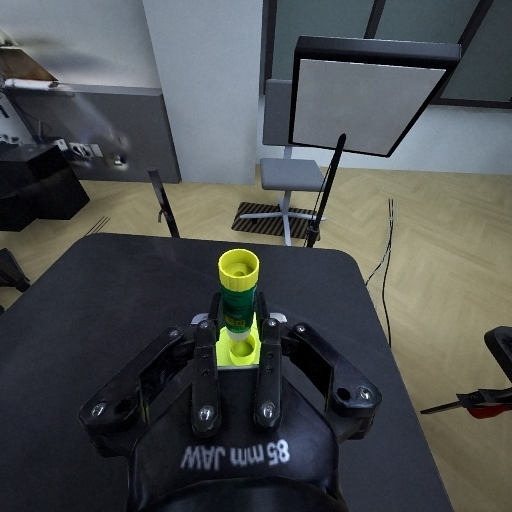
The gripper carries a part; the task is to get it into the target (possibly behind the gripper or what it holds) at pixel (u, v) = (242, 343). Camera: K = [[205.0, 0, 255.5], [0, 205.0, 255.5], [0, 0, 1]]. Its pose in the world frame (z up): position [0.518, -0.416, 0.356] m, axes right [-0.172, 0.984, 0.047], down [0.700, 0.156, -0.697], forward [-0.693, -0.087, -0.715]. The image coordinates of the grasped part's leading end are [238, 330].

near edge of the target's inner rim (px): [243, 357]
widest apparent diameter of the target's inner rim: 26 px
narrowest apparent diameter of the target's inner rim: 25 px
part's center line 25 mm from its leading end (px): [238, 319]
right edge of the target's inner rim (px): [255, 343]
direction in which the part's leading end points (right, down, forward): [-0.06, 0.71, 0.70]
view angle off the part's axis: 26°
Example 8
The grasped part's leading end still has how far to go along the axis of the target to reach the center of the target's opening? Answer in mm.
Can't tell exactly at this size: probably 0 to 18 mm. A closer look would settle it.
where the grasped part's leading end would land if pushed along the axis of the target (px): [238, 334]
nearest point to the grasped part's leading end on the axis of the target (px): [242, 340]
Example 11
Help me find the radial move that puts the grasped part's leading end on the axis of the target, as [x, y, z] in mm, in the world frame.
[10.0, 6.7, 0.0]
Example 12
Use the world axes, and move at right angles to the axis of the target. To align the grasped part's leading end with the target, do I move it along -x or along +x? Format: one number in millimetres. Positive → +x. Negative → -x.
10
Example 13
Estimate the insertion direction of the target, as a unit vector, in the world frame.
[0.00, 0.00, -1.00]
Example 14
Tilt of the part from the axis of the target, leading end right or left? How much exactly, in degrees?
1° left
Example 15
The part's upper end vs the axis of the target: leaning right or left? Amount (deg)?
1° right
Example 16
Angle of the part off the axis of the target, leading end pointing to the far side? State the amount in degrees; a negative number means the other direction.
-1
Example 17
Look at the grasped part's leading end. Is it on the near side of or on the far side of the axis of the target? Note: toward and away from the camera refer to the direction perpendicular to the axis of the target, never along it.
far side
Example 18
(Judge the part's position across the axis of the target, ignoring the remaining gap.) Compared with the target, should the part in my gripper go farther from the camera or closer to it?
It should go closer to the camera.
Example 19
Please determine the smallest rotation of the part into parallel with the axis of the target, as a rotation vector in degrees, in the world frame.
[0, 1, 0]
